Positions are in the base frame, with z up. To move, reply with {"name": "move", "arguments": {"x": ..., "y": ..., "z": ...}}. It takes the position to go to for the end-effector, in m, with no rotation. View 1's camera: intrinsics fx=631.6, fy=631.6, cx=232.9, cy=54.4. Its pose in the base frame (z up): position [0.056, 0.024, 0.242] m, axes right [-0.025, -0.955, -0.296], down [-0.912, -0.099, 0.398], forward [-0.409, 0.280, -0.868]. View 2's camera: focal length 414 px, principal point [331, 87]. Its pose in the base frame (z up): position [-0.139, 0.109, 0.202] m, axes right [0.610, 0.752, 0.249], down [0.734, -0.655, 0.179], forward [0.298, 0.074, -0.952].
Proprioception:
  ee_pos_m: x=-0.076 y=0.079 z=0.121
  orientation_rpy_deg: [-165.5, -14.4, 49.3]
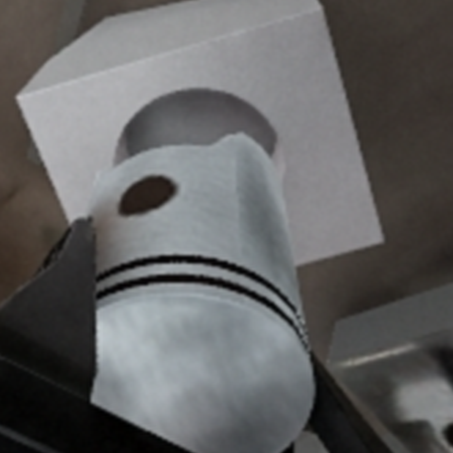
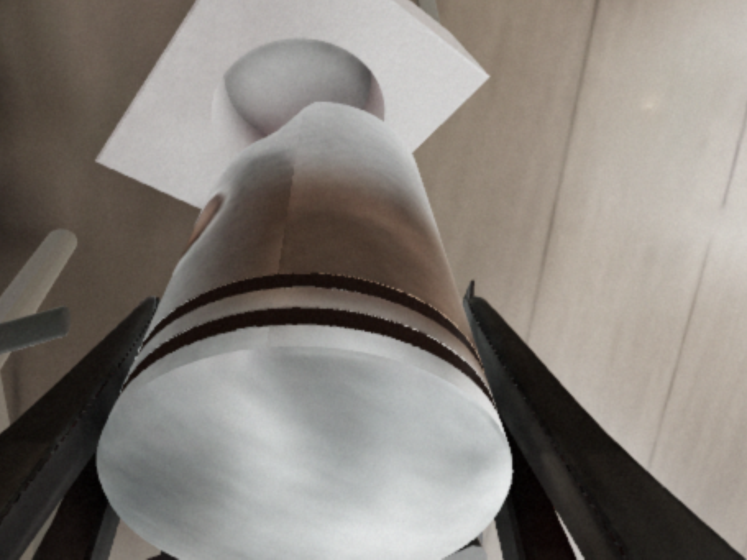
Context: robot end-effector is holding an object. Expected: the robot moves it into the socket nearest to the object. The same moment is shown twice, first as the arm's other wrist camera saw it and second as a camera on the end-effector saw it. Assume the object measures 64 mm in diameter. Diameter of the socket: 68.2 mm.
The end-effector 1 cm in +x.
{"name": "move", "arguments": {"x": -0.066, "y": 0.079, "z": 0.121}}
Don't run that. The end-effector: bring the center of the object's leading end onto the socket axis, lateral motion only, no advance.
{"name": "move", "arguments": {"x": -0.083, "y": 0.077, "z": 0.121}}
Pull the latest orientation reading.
[-165.5, -14.4, 49.3]
